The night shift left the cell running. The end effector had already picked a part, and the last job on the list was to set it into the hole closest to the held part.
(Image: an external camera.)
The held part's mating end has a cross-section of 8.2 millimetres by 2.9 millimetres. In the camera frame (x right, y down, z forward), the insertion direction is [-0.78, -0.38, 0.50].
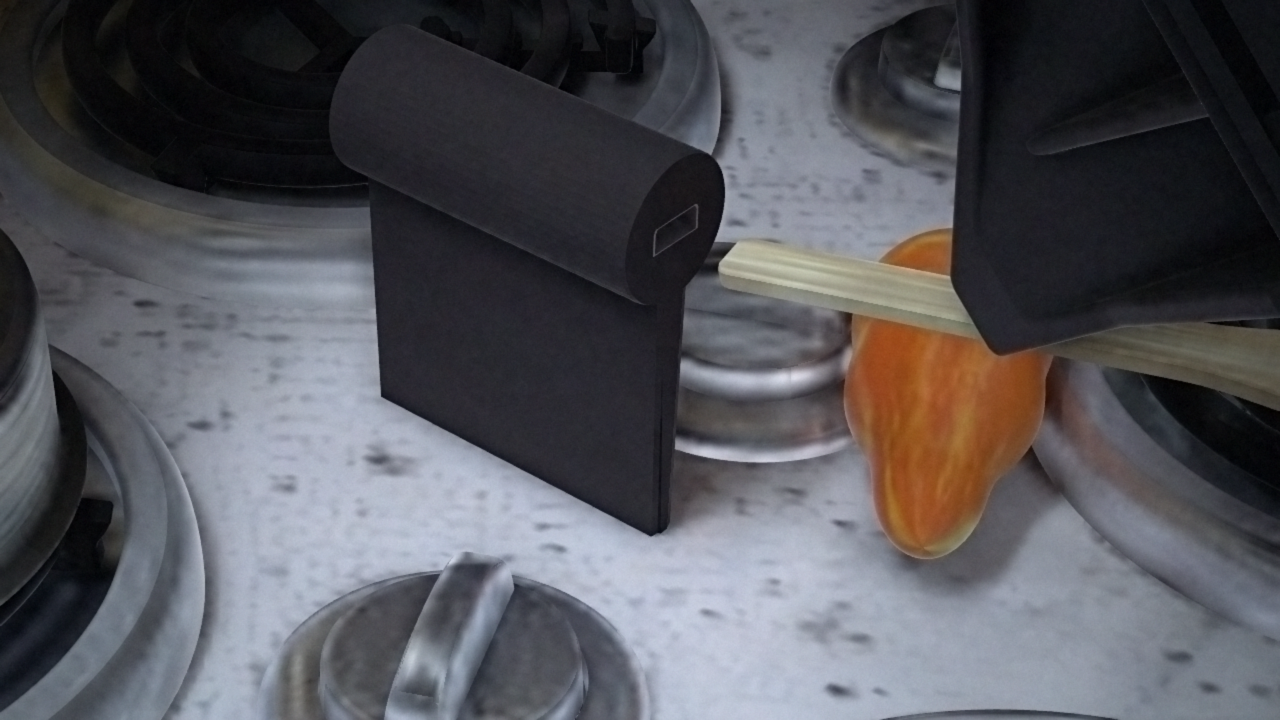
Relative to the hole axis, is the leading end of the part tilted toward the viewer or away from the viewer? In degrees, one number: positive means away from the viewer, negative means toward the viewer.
+3.2
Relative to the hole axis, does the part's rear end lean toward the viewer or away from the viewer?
toward
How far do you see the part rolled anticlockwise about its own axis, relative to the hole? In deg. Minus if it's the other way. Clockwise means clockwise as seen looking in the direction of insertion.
+9.8
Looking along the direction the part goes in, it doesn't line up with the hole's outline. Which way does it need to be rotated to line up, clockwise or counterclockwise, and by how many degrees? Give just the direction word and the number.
clockwise 9.8
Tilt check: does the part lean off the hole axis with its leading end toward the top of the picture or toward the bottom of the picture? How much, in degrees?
down, 11.3 deg
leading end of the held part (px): (730, 260)
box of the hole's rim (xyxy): [654, 204, 696, 255]
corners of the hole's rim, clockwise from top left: (655, 231), (696, 204), (695, 228), (654, 255)
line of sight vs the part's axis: 58.5 deg
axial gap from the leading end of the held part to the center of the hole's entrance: 11.9 mm
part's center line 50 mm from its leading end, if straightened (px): (1043, 401)
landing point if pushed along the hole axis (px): (662, 229)
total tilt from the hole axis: 11.7 deg
